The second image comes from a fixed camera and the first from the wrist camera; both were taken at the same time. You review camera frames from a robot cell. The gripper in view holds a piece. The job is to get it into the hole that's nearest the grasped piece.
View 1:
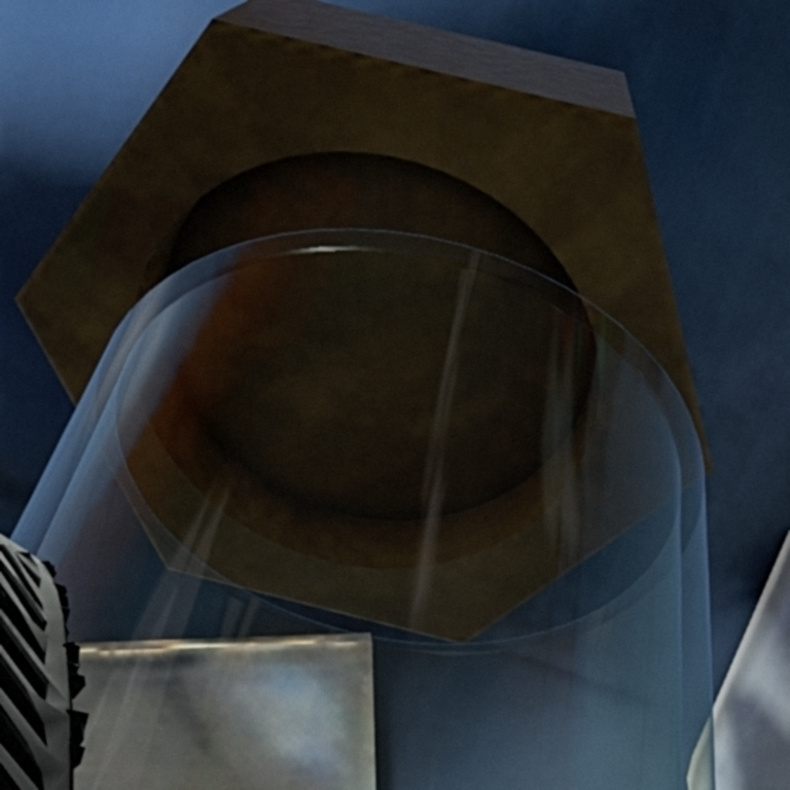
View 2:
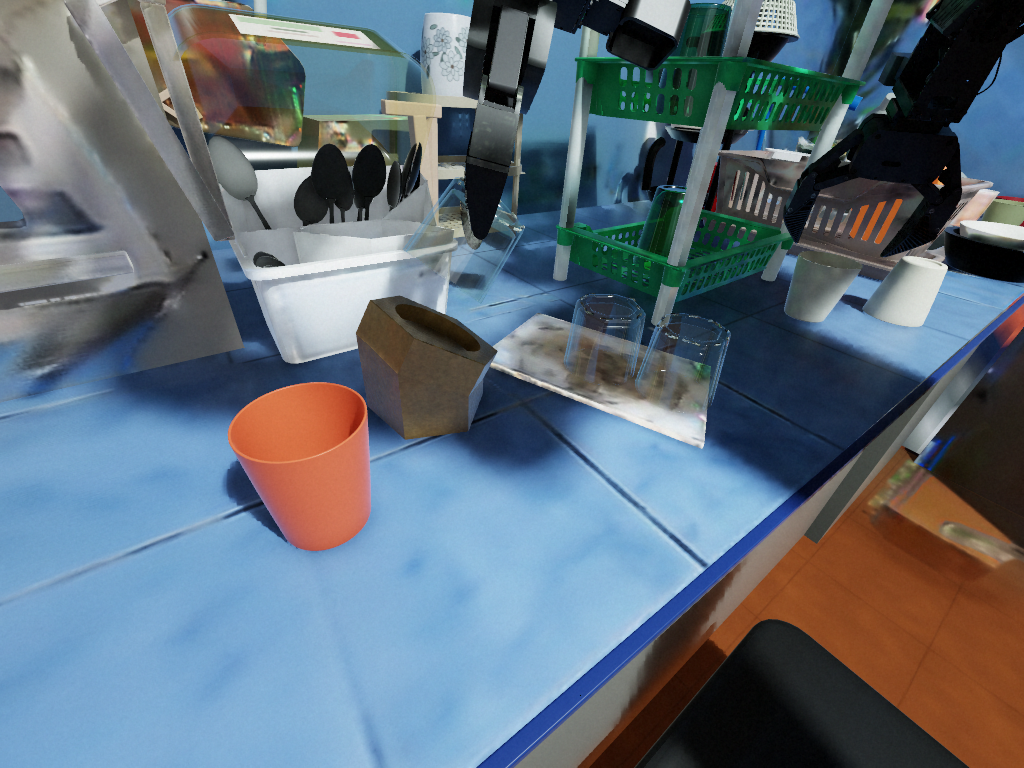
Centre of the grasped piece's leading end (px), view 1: (388, 483)
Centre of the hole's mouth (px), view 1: (358, 385)
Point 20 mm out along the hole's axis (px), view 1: (332, 453)
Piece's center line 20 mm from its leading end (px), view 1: (357, 621)
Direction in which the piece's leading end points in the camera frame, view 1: [0.17, -0.68, 0.72]
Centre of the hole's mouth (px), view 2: (439, 327)
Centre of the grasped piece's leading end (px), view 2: (443, 277)
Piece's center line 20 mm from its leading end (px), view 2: (456, 256)
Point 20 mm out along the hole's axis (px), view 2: (449, 306)
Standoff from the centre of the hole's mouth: 3.91 cm
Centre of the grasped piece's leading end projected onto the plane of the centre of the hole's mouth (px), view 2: (422, 319)
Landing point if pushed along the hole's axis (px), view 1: (428, 339)

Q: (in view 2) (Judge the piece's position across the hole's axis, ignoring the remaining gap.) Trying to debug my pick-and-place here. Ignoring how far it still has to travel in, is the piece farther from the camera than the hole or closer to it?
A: Closer

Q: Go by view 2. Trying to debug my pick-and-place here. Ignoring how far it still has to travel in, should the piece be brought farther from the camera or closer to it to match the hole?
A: Farther

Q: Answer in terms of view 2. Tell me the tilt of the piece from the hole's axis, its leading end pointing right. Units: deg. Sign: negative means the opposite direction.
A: -7

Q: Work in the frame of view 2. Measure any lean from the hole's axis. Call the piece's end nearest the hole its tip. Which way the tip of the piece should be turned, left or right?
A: It should be turned to the right.

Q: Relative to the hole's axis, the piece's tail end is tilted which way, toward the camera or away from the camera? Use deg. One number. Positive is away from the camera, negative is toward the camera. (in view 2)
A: 10

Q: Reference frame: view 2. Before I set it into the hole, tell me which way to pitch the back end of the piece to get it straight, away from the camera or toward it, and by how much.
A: Toward the camera by 10°
